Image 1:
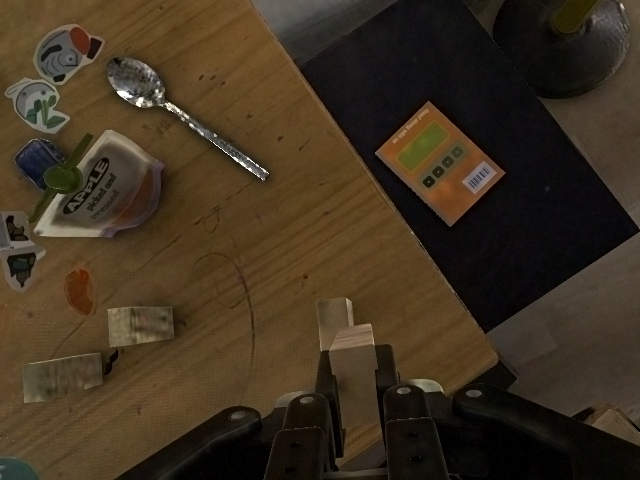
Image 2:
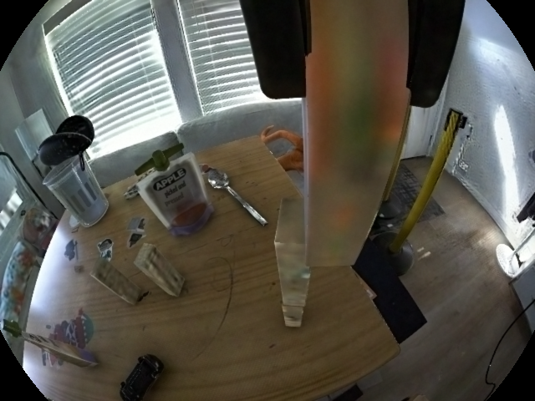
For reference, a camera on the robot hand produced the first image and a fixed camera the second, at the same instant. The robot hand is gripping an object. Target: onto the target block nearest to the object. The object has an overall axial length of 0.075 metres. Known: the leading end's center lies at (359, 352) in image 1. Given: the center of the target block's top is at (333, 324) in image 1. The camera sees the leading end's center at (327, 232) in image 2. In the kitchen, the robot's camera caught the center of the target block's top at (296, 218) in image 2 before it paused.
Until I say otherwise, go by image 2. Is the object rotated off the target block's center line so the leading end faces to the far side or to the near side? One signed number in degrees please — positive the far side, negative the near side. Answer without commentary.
2
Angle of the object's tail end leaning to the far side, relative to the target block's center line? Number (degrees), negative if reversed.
-2
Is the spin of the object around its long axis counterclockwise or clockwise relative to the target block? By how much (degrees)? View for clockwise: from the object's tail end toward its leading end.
3 degrees counterclockwise
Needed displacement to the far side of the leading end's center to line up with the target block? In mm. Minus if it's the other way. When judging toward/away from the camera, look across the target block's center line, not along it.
13
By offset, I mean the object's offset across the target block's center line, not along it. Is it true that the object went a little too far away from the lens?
No
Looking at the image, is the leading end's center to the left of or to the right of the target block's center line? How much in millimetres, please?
12 mm right
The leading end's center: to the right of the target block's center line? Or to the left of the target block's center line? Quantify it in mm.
12 mm right
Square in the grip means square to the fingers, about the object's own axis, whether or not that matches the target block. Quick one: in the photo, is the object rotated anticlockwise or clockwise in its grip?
It's rotated anticlockwise in its grip.
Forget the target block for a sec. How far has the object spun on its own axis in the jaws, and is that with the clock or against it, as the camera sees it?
3 degrees against the clock
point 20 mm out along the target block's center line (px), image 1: (330, 326)
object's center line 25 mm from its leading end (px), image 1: (359, 360)
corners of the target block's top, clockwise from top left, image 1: (315, 300), (346, 296), (351, 349), (320, 352)
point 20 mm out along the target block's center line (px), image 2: (294, 179)
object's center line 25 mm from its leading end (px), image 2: (336, 172)
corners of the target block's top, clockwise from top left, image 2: (281, 196), (314, 197), (314, 244), (273, 242)
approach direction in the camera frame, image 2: [0.12, 0.72, 0.68]
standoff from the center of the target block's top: 9 mm
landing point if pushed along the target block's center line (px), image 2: (324, 247)
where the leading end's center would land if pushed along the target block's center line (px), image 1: (359, 350)
